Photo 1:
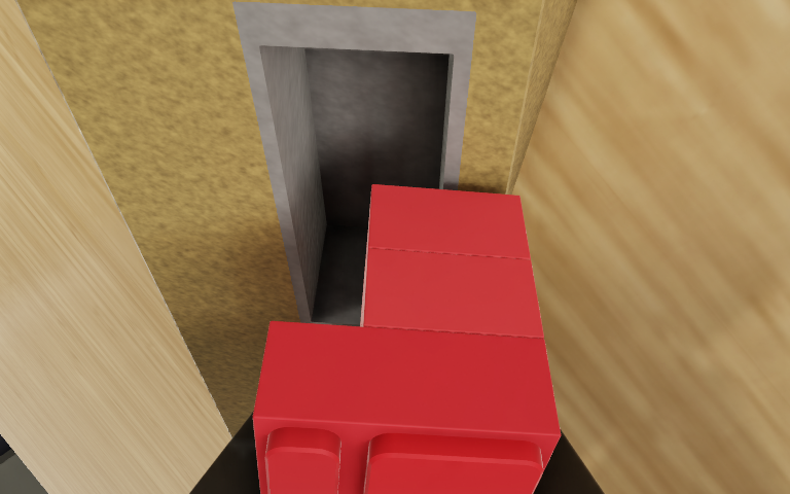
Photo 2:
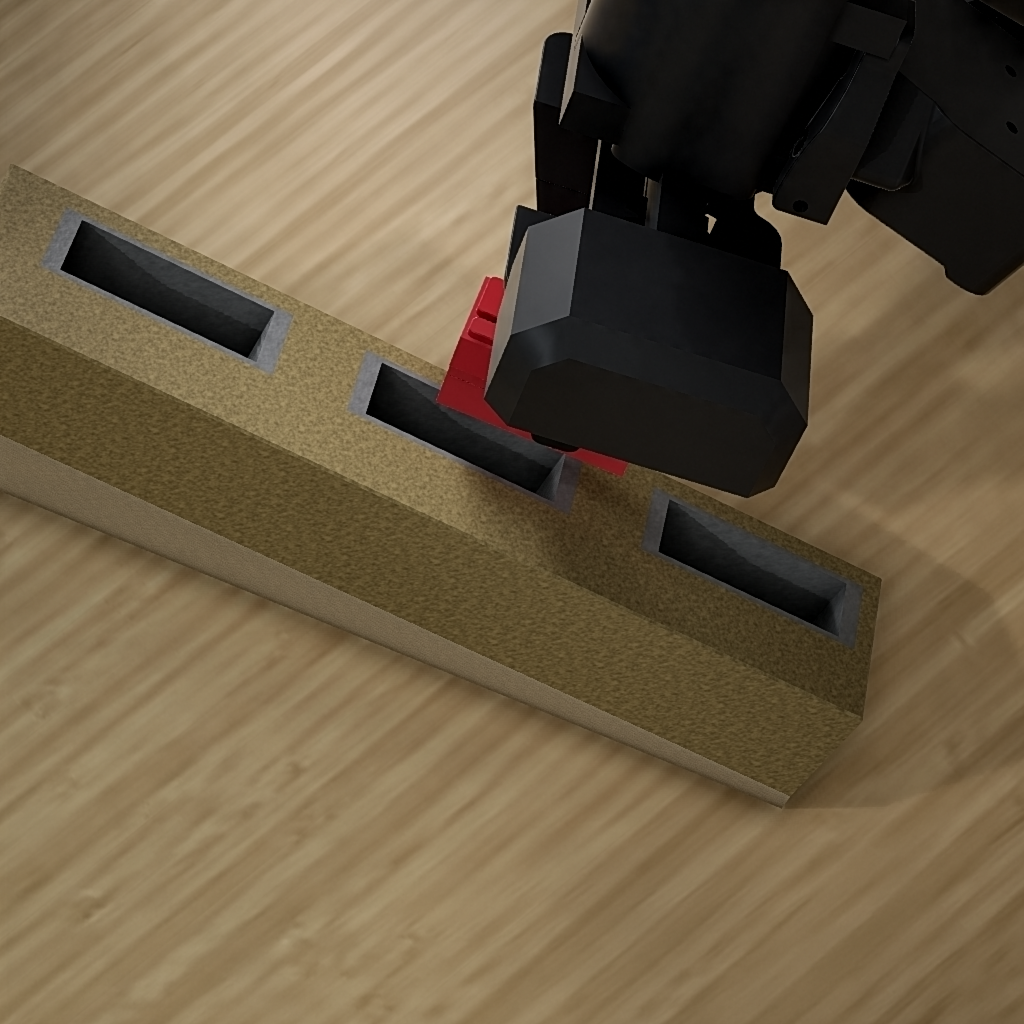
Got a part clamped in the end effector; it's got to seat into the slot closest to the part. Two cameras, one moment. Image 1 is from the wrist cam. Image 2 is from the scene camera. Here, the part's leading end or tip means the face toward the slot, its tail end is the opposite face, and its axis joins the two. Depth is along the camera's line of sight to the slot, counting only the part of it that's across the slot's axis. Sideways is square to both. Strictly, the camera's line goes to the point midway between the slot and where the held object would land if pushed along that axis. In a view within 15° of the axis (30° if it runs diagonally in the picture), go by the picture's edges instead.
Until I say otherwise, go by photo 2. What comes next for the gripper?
Swing the part's tail end 9° right, pivoting on its leading end. Twist it 5° counterclockwise, as seen from its tail end. Move the part 11.7 mm left and 10.6 mm closer to the camera. Then slide it straight in.
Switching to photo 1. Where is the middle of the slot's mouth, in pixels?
(365, 220)
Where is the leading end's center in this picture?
(421, 330)
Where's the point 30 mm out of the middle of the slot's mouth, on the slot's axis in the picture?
(335, 467)
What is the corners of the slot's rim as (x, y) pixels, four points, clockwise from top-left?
(258, 45), (454, 54), (431, 329), (311, 321)
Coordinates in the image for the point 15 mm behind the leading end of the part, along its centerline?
(422, 433)
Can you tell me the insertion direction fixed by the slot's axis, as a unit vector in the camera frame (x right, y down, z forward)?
[0.07, -0.80, 0.59]
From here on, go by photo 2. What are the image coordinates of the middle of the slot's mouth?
(467, 432)
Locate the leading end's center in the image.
(536, 418)
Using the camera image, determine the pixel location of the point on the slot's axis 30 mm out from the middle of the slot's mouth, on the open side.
(520, 355)
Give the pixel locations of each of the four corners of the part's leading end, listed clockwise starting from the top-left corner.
(452, 361), (635, 435), (621, 477), (435, 402)
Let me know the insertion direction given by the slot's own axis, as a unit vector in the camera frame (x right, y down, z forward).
[-0.42, 0.57, 0.70]
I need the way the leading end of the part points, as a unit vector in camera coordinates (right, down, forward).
[-0.29, 0.67, 0.69]
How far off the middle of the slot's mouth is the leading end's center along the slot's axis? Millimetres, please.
6.7 mm
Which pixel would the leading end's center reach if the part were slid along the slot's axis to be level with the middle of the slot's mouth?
(524, 435)
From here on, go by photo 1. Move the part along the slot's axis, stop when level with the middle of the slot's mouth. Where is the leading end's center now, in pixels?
(423, 287)
